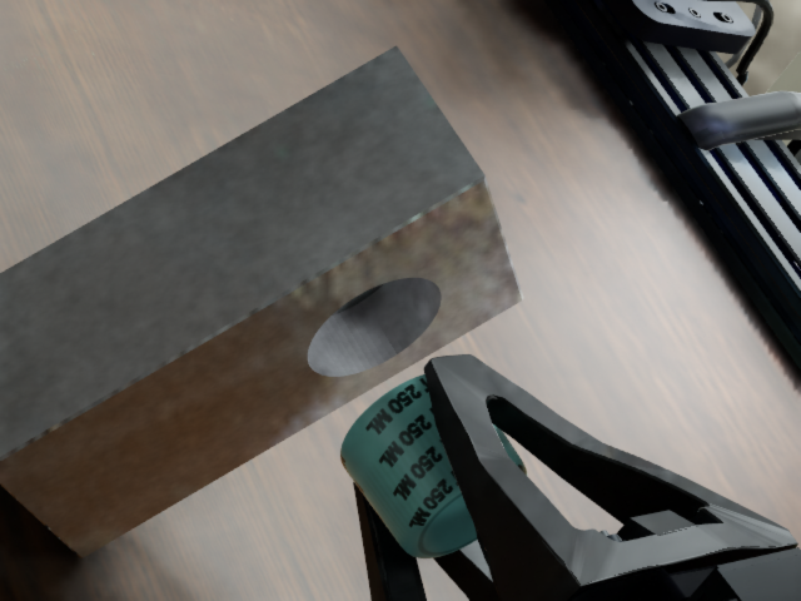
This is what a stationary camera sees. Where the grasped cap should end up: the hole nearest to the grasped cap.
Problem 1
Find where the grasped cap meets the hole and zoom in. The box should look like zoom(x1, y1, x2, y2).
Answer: zoom(200, 180, 560, 540)
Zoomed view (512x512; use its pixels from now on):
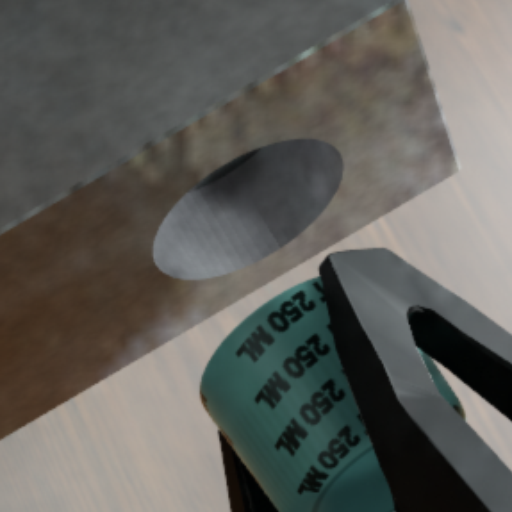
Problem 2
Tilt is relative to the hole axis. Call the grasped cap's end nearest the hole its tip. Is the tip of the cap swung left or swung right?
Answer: It's swung left.
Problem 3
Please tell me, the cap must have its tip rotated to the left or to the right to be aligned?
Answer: To the right.
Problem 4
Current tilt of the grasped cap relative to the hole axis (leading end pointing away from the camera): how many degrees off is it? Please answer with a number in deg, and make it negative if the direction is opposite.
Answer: 0.8
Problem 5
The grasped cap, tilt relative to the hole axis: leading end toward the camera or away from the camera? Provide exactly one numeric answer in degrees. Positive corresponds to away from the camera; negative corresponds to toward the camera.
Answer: 0.8
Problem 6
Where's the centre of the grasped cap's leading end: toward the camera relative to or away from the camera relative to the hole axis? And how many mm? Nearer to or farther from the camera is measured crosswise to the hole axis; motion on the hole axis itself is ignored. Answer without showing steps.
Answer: away, 1.2 mm
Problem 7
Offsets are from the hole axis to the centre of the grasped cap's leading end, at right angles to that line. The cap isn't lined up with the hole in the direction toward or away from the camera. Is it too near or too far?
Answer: Too far
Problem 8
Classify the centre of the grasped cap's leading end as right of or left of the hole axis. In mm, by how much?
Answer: left, 5.2 mm
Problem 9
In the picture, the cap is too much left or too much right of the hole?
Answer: Too much left
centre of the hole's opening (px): [249, 210]
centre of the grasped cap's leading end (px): [287, 338]
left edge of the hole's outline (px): [157, 266]
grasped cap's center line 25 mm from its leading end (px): [373, 461]
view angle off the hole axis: 62.1 degrees
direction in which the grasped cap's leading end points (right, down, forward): [-0.52, -0.71, 0.48]
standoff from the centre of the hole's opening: 22.1 mm
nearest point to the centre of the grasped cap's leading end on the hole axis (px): [314, 318]
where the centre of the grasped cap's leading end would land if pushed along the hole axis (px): [222, 230]
